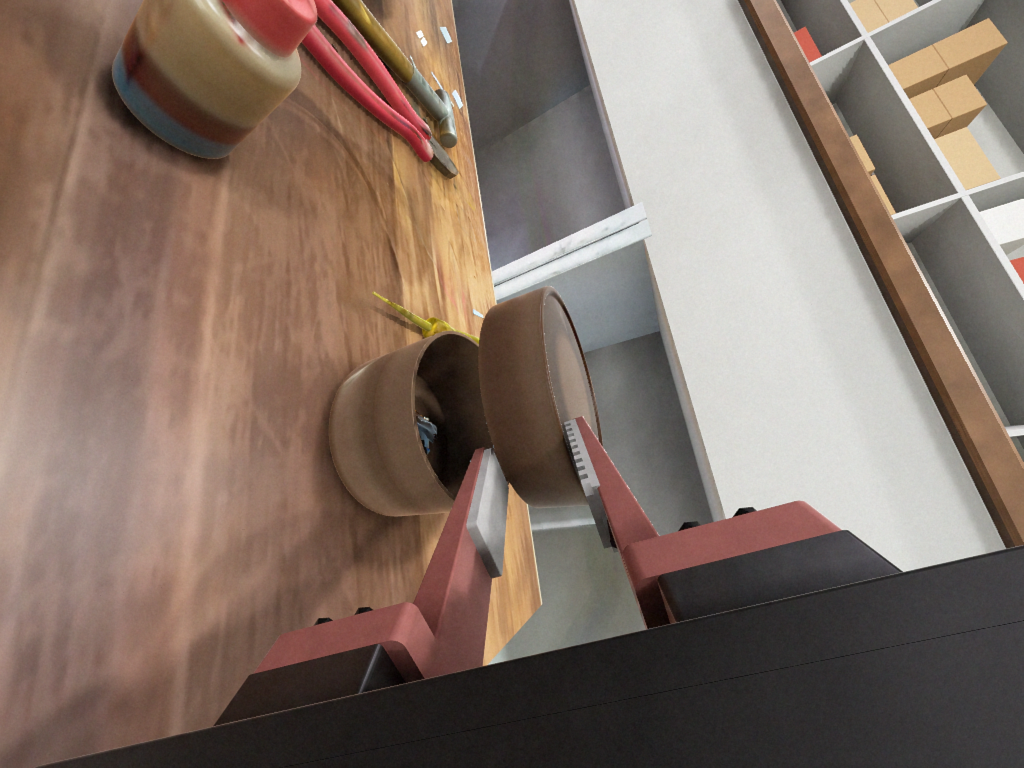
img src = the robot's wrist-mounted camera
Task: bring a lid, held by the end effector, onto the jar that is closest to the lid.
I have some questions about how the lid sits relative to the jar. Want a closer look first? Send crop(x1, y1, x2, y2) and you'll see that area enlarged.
crop(320, 190, 670, 540)
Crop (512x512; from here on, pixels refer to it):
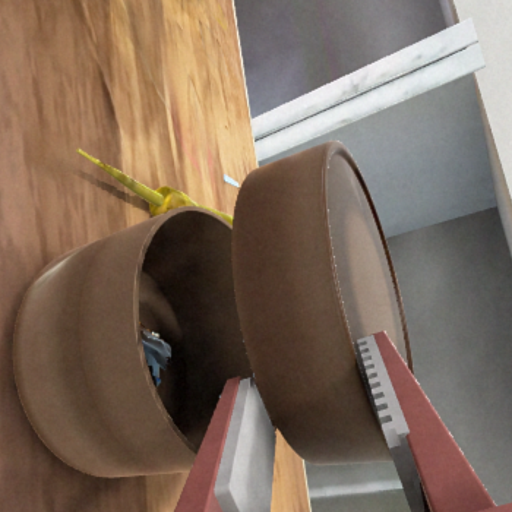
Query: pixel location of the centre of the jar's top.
(227, 330)
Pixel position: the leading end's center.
(303, 310)
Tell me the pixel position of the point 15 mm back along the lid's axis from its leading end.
(346, 301)
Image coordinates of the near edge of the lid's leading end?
(239, 325)
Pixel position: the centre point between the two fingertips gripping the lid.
(316, 390)
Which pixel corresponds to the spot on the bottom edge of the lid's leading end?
(335, 455)
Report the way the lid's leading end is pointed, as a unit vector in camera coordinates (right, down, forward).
[-0.91, 0.22, 0.36]
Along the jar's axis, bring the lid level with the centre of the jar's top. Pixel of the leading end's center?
(218, 331)
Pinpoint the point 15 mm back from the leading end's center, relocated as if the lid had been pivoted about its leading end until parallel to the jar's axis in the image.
(345, 300)
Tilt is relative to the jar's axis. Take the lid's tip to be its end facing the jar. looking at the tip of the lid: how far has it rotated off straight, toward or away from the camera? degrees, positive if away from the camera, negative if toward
-3.1°
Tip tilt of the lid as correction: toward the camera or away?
As correction, the tip should be tilted 3.1° away from the camera.
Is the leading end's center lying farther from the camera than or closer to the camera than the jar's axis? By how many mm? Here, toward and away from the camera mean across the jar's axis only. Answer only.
6.1 mm closer
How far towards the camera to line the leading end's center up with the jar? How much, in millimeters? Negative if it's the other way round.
-6.1
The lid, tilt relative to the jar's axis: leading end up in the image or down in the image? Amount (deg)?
1.4° up
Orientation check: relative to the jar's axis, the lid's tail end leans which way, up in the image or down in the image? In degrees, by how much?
1.4° down
